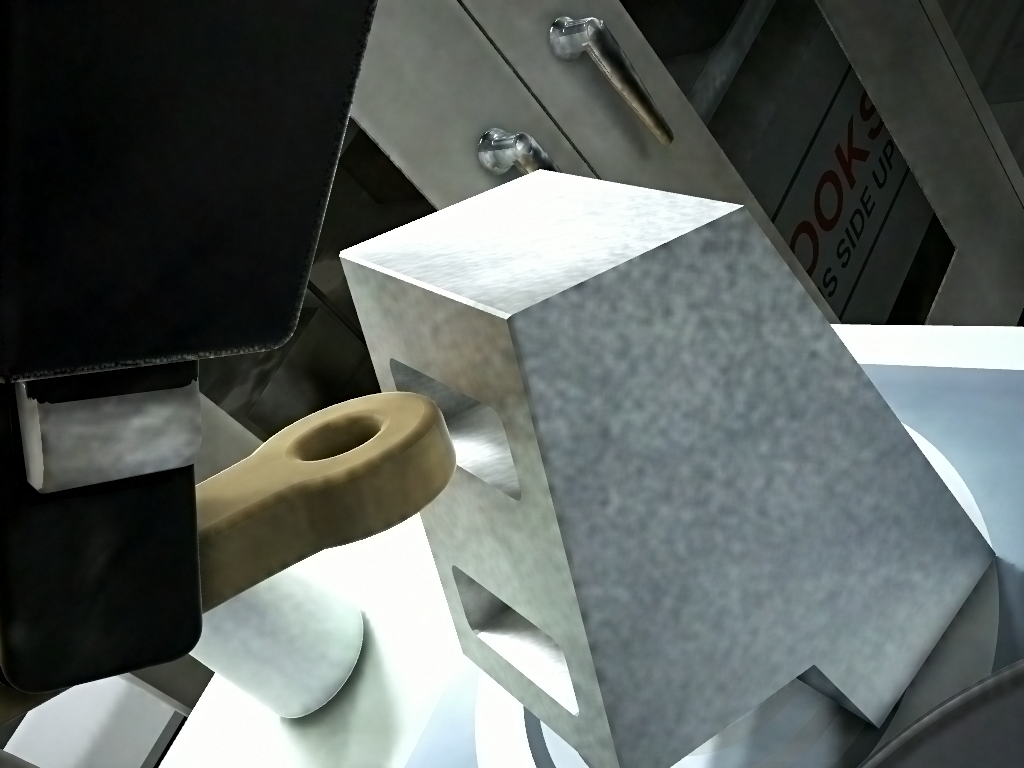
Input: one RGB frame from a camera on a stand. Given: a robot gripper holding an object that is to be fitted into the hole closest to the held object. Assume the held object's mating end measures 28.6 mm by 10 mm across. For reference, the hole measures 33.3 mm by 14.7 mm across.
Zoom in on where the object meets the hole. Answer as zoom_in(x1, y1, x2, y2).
zoom_in(0, 170, 550, 720)
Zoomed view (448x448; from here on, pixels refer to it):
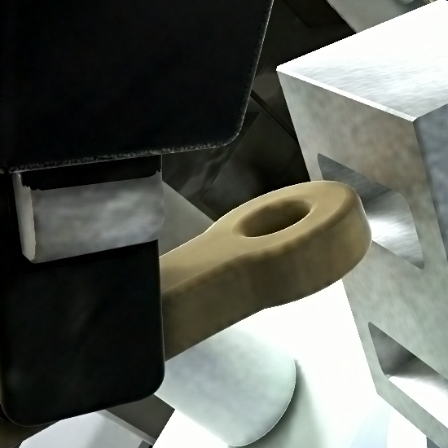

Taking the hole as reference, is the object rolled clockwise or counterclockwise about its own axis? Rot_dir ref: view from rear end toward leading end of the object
Counterclockwise

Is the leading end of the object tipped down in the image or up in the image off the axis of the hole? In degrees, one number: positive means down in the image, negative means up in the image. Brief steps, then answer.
Leading end at (355, 204)
30 mm back along its center line: (201, 285)
If it were straight, that would be at (200, 282)
The difference has a component of 4.1 px down in the image
At about 6.18 px/mm, that's 4.1 / 6.18 = 0.7 mm
Its rear end leans asin(0.7 / 30) = 1° that way, so its leading end points up in the image
Answer: -1

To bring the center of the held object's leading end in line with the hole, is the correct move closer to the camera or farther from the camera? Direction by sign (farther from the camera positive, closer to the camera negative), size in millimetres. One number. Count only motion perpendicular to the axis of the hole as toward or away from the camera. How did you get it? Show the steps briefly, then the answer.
Leading end at (355, 204), hole at (367, 208)
Gap along the axis ≈ 2.7 mm
Pushed straight in, it lands at (368, 198)
Its miss has a component of 5.6 px closer to the camera
Scale that way ≈ 2.04 px/mm
Offset = 5.6 / 2.04 = 2.7 mm
Answer: 2.7

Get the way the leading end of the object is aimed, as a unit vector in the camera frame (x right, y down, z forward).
[0.80, -0.43, 0.42]

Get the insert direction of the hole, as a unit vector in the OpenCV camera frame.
[0.81, -0.41, 0.42]
